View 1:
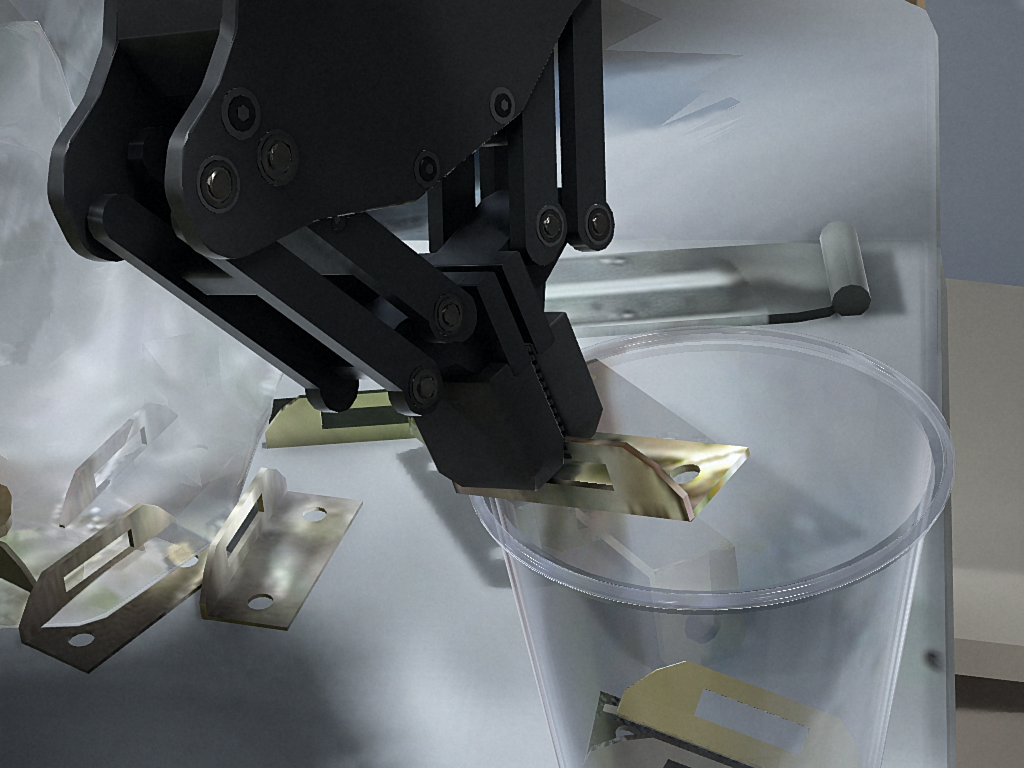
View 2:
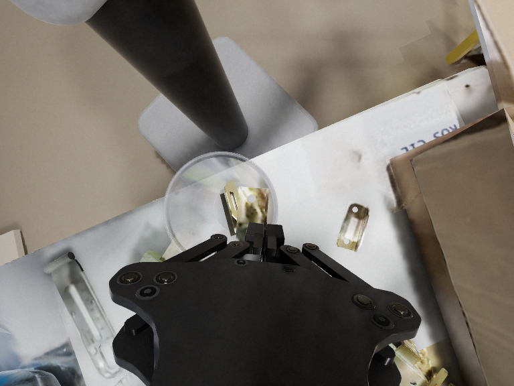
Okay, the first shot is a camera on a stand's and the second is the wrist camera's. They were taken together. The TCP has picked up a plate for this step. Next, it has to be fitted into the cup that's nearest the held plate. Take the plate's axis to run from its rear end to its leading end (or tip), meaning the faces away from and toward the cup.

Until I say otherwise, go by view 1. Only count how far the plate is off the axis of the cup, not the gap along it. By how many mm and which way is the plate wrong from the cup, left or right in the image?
15.5 mm left
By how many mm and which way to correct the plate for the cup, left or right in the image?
15.5 mm right
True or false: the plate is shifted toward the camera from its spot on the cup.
True
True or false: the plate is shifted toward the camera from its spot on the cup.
True
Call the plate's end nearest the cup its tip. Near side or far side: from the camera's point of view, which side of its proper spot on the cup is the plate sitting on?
Near side
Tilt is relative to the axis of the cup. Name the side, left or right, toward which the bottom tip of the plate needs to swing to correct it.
left
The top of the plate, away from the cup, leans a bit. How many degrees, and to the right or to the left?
13° to the left
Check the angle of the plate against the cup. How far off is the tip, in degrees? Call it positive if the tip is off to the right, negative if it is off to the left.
+13°
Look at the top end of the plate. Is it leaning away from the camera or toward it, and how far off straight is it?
Away from the camera, 3 degrees
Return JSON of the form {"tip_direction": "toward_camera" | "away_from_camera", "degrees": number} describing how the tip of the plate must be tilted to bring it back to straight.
{"tip_direction": "away_from_camera", "degrees": 3}
